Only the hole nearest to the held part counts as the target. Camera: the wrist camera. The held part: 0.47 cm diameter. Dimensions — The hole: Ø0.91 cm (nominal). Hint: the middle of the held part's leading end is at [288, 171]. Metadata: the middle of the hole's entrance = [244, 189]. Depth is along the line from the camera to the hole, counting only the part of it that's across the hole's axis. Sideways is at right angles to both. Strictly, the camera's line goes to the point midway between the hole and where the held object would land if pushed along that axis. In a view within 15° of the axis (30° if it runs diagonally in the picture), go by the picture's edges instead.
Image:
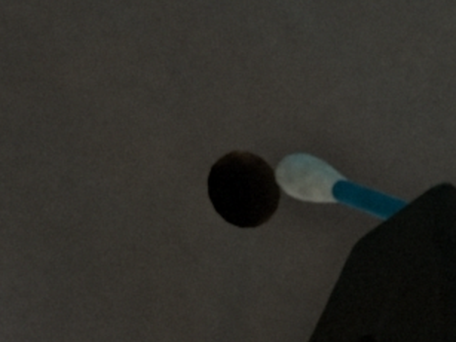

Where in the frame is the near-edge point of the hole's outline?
[212, 206]
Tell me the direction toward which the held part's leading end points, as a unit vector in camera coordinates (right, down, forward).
[-0.40, -0.20, 0.90]
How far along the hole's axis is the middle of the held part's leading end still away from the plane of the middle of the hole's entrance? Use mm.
10.5 mm
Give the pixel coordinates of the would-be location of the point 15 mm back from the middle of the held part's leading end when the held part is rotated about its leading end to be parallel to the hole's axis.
[353, 135]
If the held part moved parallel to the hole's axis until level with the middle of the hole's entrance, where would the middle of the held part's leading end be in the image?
[247, 192]
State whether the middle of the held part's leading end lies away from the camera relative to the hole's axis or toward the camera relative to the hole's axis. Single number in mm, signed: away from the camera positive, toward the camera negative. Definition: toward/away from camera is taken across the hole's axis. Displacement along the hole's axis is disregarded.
0.2
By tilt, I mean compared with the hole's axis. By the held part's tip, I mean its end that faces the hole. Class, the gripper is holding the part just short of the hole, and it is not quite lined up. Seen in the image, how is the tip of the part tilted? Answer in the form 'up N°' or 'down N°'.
up 17.4°
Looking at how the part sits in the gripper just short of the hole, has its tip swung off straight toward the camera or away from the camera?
Its tip has swung 13.7° away from the camera.
